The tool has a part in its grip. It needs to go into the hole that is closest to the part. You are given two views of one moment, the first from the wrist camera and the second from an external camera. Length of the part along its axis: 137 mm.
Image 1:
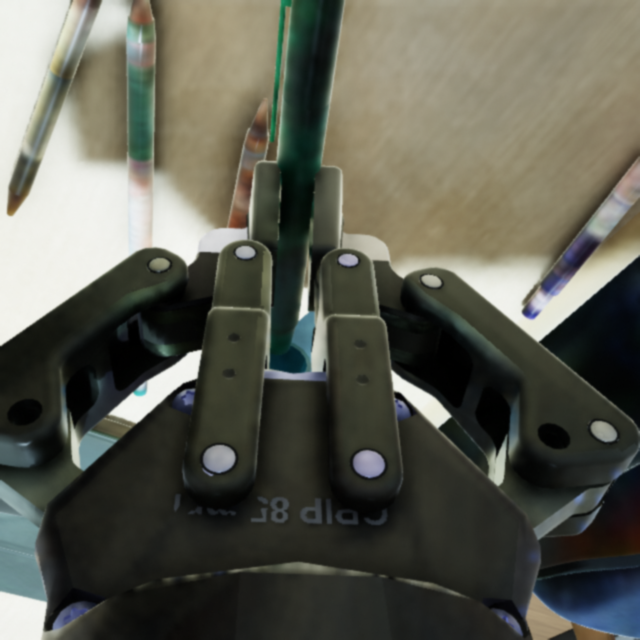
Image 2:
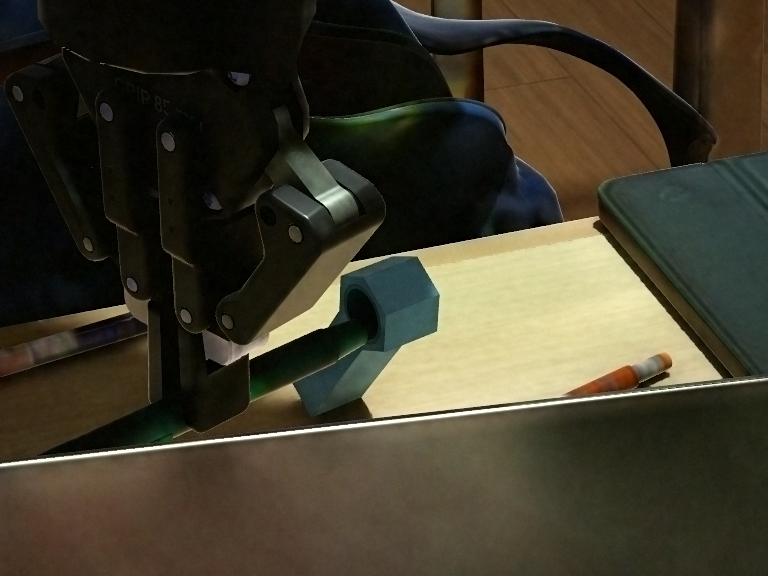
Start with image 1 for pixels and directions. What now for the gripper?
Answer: Tilt the part's rear end 7° right and 6° away from the camera, pivoting on its leading end. Shift the part 3.5 mm right and 3.1 mm towards the camera. Then push it straight in.
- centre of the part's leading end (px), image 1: [277, 345]
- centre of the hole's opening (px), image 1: [282, 361]
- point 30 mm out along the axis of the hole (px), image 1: [304, 299]
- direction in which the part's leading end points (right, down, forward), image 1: [-0.12, 0.66, 0.74]
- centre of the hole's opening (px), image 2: [362, 314]
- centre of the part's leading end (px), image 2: [358, 331]
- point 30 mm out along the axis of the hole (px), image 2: [282, 345]
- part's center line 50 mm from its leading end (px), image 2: [238, 385]
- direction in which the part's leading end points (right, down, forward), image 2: [0.71, -0.31, 0.63]
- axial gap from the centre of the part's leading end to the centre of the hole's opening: 3.5 mm
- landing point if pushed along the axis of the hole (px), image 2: [367, 328]
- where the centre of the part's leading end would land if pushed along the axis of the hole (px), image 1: [275, 352]
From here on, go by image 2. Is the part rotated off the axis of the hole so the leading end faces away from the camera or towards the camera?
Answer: away
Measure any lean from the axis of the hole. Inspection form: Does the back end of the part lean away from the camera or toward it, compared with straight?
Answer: The back end leans 9° toward the camera.
